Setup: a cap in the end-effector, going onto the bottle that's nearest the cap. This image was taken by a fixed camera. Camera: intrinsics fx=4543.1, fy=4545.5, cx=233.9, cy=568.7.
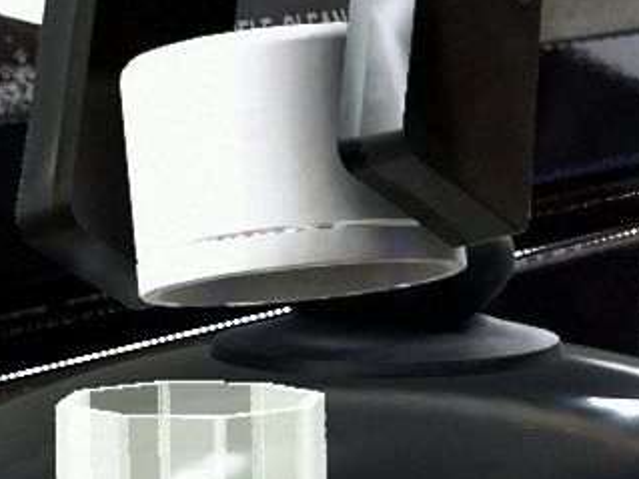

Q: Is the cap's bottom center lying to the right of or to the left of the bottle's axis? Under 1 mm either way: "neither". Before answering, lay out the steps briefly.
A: Bottom at [303, 287], bottle at [190, 397]
Gap along the axis ≈ 11.2 mm
Pushed straight on, it lands at [305, 405]
Its miss has a component of 115.3 px to the right
Scale that way ≈ 10.49 px/mm
Offset = 115.3 / 10.49 = 11.0 mm
So: Right
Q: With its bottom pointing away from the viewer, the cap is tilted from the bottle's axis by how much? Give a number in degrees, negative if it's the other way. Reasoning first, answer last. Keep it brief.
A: If it were straight, the cap would be seen about 84° from end-on
It's seen about 95° from end-on
Its rear end leans 95 - 84 = 11° away from the viewer, so its bottom points toward the viewer
So: -11
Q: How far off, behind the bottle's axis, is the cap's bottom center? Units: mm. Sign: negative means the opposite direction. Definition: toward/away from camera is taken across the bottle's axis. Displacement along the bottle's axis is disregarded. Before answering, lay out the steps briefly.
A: Bottom at [303, 287], bottle at [190, 397]
Gap along the axis ≈ 11.2 mm
Pushed straight on, it lands at [305, 405]
Its miss has a component of 9.9 px toward the viewer
Scale that way ≈ 1.37 px/mm
Offset = 9.9 / 1.37 = 7.2 mm
So: -7.2
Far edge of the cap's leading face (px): [305, 301]
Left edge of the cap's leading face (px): [136, 306]
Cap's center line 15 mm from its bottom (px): [286, 129]
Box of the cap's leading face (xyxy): [142, 262, 466, 310]
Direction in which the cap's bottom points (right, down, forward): [0.11, 0.99, -0.03]
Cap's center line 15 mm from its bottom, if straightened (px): [301, 127]
